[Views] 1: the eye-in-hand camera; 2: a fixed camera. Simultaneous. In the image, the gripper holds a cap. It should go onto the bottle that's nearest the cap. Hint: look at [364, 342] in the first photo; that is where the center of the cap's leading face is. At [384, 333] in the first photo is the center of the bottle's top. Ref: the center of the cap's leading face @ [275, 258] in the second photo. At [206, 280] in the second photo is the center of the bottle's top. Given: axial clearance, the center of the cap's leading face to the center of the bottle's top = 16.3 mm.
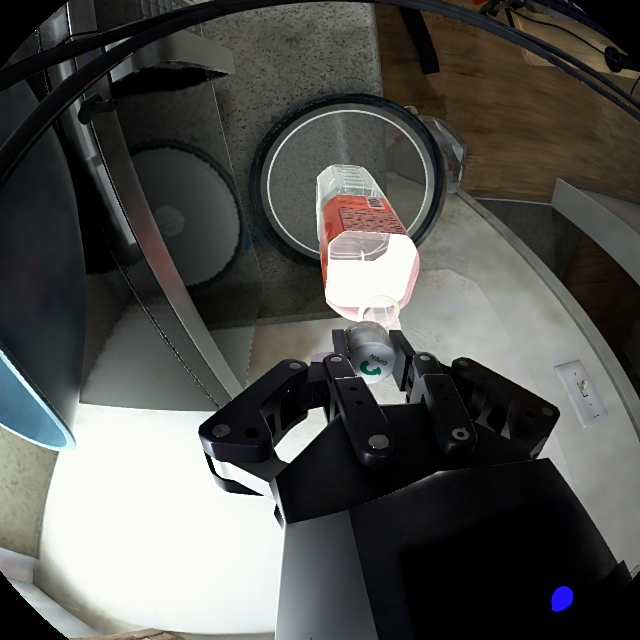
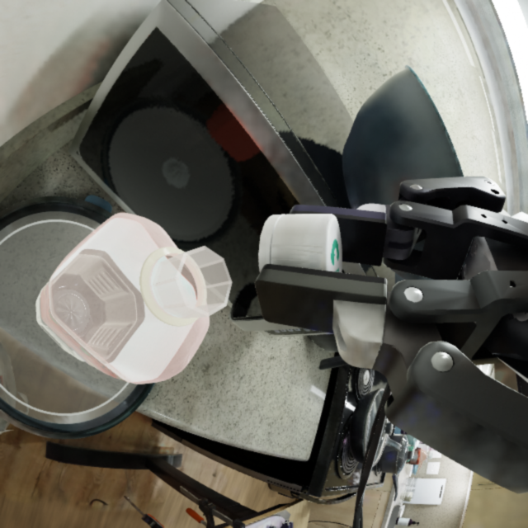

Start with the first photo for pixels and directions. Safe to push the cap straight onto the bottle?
Not yet. Swing the cap's tail end 3° to the left and 16° away from the viewer, pivoting on its leading end. Move the cap 14.6 mm to the right and 15.2 mm away from the viewer. Then push it straight on.
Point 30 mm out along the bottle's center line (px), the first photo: [393, 368]
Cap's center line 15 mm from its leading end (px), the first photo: [367, 356]
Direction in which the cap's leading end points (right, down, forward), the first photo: [0.00, -0.48, 0.88]
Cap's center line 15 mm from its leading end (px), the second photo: [314, 258]
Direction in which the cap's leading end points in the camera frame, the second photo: [-0.89, -0.01, 0.45]
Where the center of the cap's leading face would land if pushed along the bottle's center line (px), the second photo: [243, 266]
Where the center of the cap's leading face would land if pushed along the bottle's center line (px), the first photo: [360, 323]
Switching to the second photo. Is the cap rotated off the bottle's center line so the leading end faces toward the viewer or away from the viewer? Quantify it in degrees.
11° toward
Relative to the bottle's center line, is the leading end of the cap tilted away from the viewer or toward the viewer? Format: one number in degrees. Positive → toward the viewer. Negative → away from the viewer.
11
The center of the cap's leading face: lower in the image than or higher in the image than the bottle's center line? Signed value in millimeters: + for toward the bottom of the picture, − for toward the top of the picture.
-2.0
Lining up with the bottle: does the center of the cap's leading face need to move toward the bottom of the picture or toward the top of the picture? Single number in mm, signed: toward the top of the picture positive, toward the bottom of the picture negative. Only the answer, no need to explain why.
-2.0
